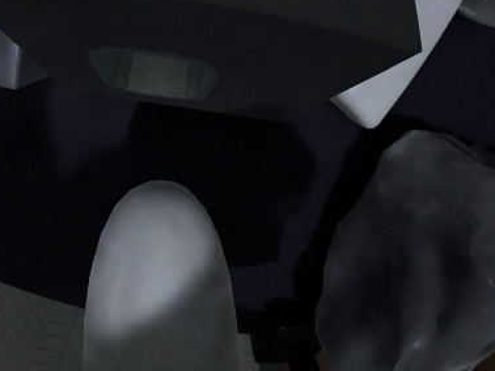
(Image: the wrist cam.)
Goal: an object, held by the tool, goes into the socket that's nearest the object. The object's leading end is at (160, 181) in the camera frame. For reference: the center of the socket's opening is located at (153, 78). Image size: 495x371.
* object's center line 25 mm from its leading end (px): (160, 276)
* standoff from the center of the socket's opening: 28 mm
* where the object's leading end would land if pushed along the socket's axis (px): (176, 73)
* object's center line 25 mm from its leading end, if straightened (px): (148, 276)
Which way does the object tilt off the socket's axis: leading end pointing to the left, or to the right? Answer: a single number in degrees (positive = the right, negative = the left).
-7
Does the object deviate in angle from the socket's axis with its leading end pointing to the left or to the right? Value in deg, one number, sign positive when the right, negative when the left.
-7
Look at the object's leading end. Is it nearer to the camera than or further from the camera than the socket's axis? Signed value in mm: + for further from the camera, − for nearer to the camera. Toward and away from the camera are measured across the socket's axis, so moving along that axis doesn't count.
-9
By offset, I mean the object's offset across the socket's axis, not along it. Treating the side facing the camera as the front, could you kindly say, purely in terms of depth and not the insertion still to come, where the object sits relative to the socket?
In front of it
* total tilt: 7°
